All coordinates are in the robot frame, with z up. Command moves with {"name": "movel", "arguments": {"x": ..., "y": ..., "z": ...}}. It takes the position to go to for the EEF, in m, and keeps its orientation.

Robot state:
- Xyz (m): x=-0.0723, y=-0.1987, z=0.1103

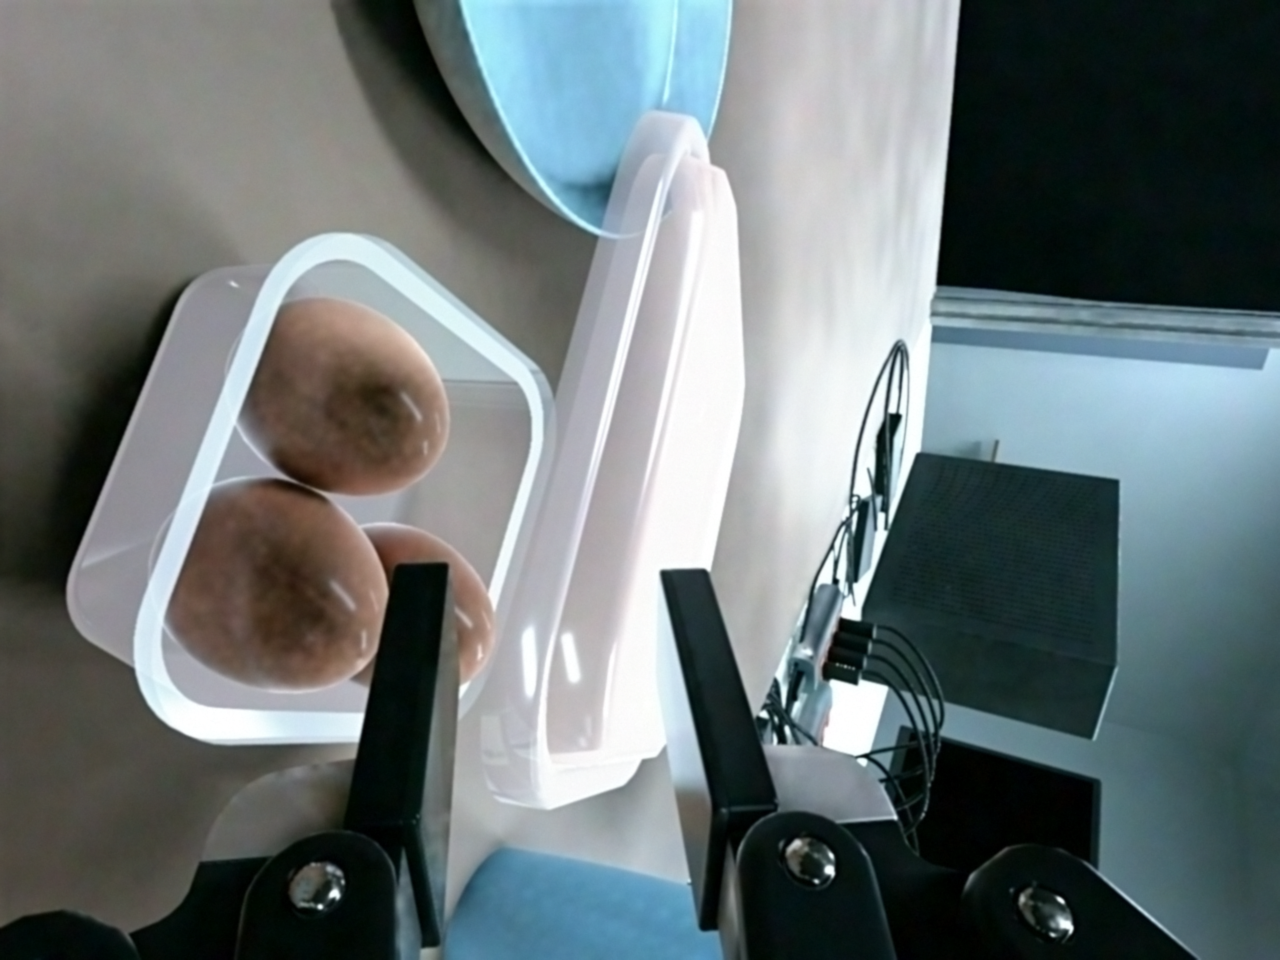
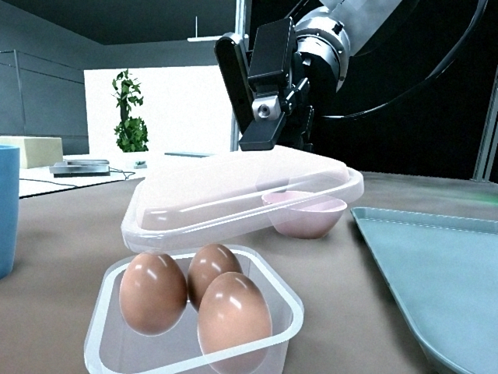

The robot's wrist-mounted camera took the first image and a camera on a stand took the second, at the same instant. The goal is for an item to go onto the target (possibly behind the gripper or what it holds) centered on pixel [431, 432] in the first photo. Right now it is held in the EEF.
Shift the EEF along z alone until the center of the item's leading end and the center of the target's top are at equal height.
{"name": "movel", "arguments": {"x": -0.0723, "y": -0.1987, "z": 0.0620}}
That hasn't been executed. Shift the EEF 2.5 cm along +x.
{"name": "movel", "arguments": {"x": -0.0473, "y": -0.1987, "z": 0.1103}}
